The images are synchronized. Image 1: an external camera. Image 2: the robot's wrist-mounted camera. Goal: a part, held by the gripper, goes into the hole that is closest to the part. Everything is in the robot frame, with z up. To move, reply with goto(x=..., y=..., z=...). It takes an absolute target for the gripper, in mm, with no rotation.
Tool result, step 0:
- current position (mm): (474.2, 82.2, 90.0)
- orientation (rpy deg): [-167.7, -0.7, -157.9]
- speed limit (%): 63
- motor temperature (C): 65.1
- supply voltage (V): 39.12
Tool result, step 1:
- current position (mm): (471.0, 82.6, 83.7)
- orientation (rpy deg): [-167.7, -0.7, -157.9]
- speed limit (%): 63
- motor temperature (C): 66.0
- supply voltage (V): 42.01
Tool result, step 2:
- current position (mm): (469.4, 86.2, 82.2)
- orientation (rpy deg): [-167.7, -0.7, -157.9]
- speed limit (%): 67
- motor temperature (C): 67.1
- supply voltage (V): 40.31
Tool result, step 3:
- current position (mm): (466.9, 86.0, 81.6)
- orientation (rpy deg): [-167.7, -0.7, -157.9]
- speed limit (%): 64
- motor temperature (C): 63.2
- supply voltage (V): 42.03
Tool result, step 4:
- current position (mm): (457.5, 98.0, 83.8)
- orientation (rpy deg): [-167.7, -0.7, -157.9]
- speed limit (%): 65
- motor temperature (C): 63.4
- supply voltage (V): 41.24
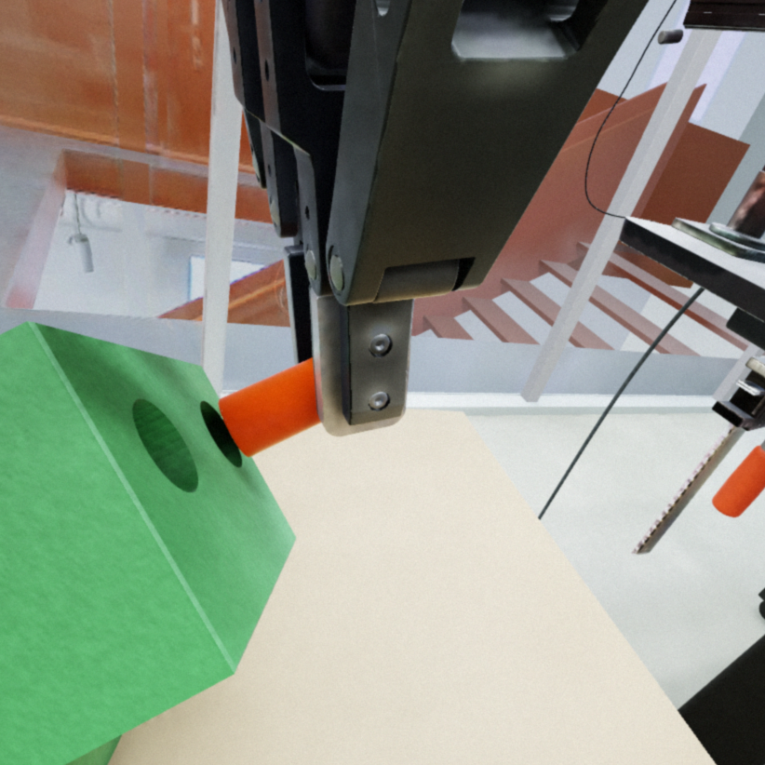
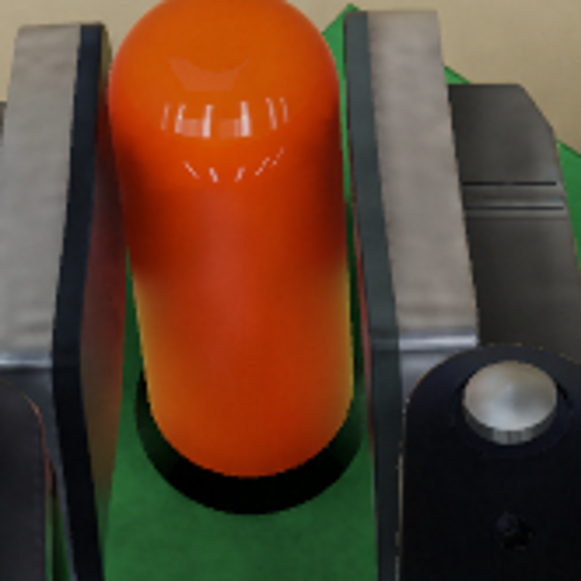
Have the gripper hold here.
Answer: goto(x=457.5, y=98.0, z=83.8)

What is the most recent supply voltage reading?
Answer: 41.24 V
